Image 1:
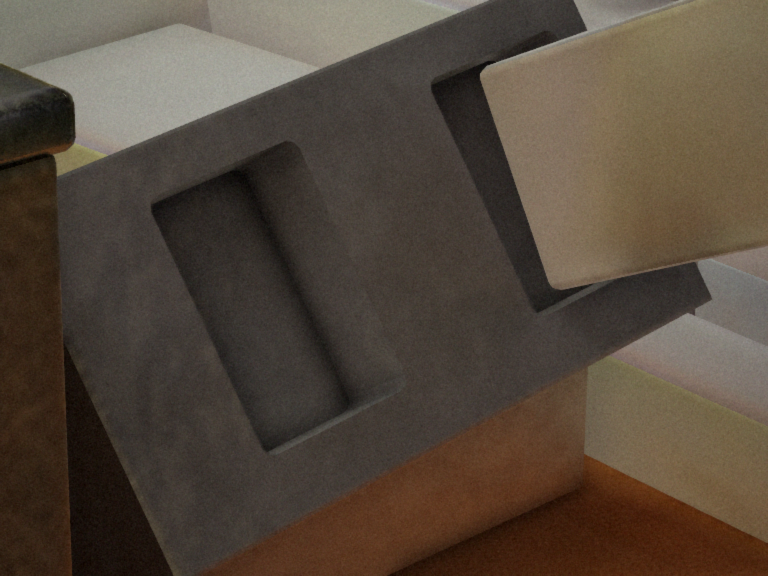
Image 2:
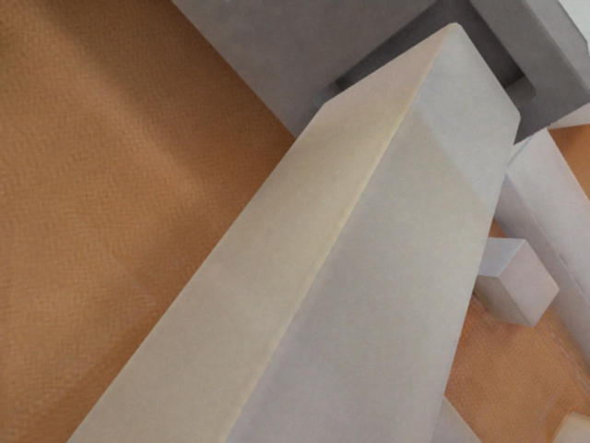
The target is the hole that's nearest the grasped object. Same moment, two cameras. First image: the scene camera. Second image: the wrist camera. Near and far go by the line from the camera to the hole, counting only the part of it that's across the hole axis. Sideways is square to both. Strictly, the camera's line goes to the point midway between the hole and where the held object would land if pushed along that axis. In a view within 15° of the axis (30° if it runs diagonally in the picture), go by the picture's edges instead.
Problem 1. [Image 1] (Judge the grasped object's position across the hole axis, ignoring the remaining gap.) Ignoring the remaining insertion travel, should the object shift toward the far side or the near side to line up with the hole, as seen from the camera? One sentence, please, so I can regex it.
It should shift toward the near side.
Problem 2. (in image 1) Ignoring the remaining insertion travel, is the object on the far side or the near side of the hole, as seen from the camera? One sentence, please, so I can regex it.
It is on the far side.
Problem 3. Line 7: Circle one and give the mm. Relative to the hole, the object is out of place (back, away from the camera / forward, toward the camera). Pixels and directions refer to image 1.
Back, away from the camera, 1 mm
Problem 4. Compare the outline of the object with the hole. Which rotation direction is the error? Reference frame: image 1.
Clockwise
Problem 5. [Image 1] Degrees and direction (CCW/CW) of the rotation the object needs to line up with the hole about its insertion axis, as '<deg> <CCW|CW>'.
3 CCW
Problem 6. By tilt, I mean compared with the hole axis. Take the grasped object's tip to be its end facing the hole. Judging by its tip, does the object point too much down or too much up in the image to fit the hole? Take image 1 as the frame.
up
